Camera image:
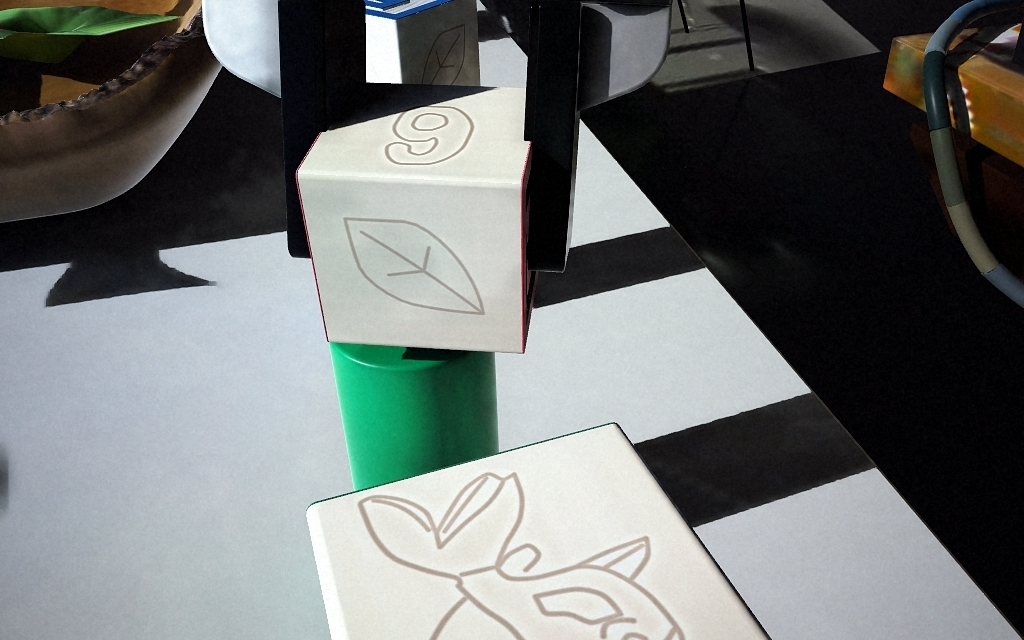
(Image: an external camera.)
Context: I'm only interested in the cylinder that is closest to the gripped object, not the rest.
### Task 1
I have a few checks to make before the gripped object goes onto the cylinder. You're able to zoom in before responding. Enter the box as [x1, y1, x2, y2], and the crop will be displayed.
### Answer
[280, 30, 680, 430]
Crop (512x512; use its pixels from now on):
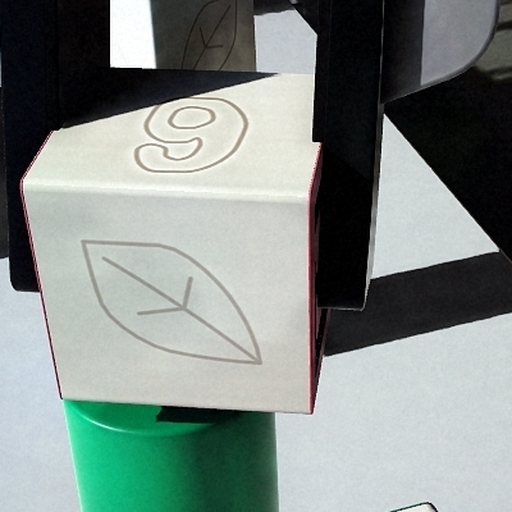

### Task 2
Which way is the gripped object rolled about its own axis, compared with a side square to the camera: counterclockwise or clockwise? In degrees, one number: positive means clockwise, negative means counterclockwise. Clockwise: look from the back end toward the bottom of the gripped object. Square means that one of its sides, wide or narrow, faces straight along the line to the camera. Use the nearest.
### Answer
12.5

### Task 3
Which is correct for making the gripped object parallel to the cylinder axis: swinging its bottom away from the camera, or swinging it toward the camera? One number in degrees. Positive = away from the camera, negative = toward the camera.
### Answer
-5.2

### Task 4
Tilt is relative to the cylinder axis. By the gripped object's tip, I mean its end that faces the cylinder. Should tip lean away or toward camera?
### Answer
toward

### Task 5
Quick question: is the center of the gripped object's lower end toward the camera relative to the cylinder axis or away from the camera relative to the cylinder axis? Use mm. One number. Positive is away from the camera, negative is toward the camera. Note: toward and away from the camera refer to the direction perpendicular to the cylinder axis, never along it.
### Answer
-4.6

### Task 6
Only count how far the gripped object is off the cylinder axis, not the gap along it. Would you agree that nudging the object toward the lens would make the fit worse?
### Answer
Yes
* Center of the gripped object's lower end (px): (208, 336)
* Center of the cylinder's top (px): (167, 367)
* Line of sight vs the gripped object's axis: 53.0°
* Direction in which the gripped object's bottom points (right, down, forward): [0.01, 0.78, 0.63]
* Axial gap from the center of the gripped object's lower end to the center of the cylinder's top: 7.2 mm
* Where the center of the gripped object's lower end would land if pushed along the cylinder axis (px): (211, 382)
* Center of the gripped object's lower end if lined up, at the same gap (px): (163, 321)
